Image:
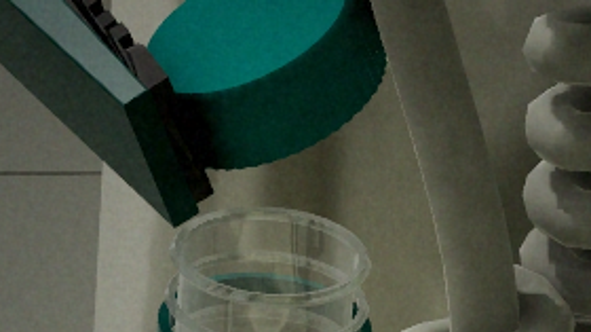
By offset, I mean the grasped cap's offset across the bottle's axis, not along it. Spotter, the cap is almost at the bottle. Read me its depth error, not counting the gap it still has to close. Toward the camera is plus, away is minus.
-3.2 mm

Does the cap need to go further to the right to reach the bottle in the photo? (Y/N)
Y

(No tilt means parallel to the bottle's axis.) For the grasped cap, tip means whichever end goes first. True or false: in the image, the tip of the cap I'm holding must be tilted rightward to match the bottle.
False

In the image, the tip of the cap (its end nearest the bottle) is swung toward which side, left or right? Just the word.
right

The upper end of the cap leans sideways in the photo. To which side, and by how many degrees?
Left, 26°

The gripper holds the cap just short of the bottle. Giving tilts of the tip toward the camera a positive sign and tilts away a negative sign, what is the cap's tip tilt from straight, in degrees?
-9°

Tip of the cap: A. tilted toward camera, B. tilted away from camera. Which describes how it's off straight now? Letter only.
B
